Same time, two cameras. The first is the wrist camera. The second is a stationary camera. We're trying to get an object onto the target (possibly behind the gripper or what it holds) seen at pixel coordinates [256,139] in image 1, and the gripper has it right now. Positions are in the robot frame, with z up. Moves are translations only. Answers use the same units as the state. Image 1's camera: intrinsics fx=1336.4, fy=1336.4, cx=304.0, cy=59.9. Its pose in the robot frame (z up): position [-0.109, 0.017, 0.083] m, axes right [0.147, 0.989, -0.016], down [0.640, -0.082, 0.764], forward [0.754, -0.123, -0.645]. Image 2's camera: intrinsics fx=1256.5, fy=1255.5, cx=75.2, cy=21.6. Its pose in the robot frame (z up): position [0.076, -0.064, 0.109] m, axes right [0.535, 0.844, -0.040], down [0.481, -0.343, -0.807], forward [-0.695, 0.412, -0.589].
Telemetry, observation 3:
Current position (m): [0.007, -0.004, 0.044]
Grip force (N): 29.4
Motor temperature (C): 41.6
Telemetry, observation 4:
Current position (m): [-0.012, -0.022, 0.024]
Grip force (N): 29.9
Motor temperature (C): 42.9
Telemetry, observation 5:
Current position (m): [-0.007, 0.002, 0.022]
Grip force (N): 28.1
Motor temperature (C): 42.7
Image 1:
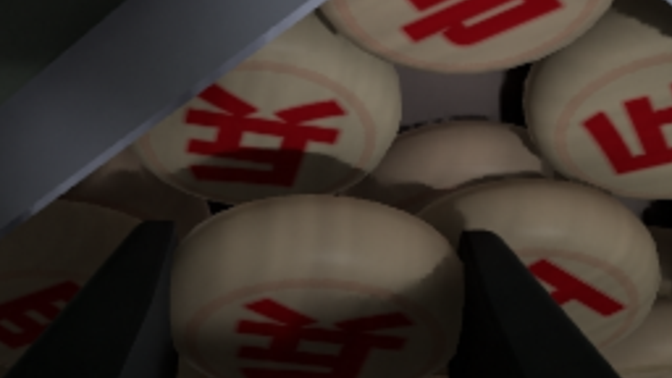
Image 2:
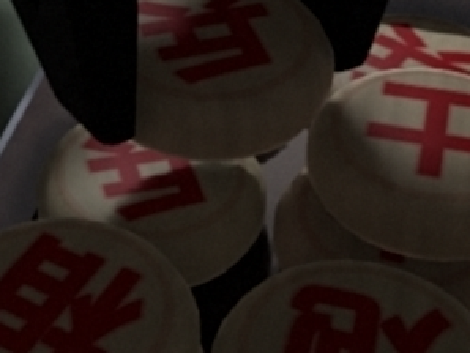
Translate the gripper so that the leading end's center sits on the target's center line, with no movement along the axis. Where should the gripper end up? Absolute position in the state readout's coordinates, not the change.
[-0.010, -0.003, 0.022]
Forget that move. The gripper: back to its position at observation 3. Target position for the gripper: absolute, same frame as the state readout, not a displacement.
[0.007, -0.004, 0.044]
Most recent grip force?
28.1 N
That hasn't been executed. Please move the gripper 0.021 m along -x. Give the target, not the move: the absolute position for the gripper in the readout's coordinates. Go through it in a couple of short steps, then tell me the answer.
Now at [-0.007, 0.002, 0.022]
Move by [-0.021, 0.000, 0.000]
x: -0.007 - 0.021 = -0.028
y: 0.002 + 0.000 = 0.002
z: 0.022 + 0.000 = 0.022
Answer: [-0.028, 0.002, 0.022]
